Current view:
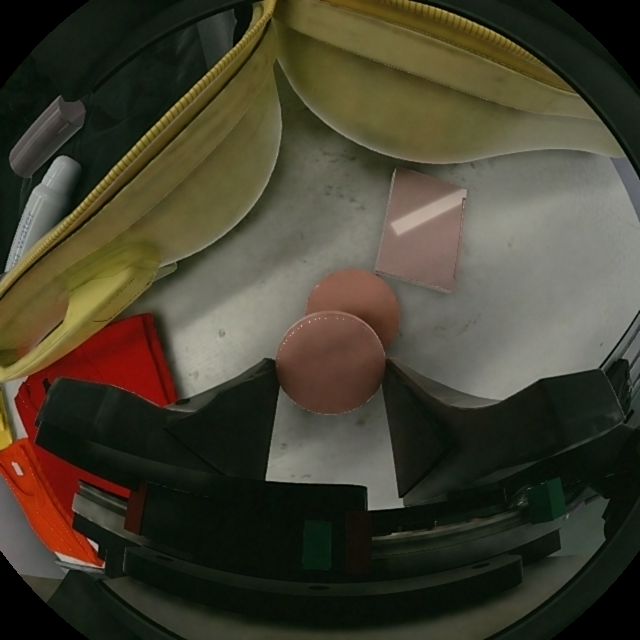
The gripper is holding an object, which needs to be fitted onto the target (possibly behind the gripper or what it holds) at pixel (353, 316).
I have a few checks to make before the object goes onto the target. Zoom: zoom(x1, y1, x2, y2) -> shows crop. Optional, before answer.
zoom(230, 210, 480, 460)
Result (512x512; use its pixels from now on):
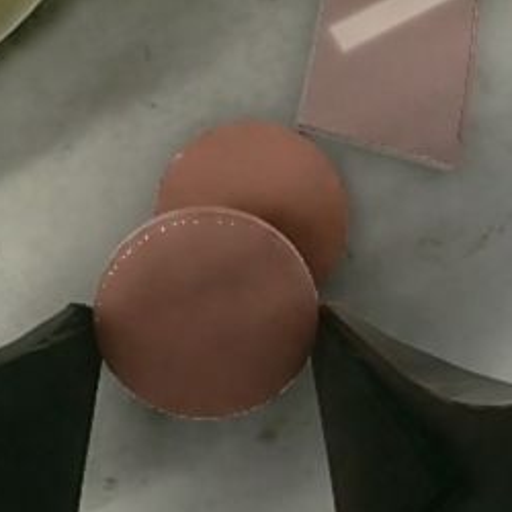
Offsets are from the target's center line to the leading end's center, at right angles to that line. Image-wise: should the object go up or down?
Up
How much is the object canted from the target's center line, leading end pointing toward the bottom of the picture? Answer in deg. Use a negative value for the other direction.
-13
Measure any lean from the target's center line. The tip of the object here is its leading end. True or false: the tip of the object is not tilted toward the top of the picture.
False
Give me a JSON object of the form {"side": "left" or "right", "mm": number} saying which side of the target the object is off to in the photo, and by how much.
{"side": "left", "mm": 13.3}
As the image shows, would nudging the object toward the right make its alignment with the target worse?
No
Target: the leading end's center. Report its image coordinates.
(205, 313)
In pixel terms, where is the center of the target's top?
(251, 218)
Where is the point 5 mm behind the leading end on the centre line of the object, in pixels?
(205, 321)
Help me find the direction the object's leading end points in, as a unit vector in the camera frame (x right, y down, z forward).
[0.02, -0.25, 0.97]
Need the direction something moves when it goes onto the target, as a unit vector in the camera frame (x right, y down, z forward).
[0.04, -0.02, 1.00]
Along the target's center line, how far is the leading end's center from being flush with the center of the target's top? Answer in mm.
Can't tell exactly when looking along the axis: about 11 to 28 mm. A look from the side would settle it.
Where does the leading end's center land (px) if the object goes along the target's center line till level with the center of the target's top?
(205, 302)
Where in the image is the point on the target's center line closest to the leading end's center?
(257, 218)
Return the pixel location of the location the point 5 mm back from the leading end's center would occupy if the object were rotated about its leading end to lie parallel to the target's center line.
(205, 316)
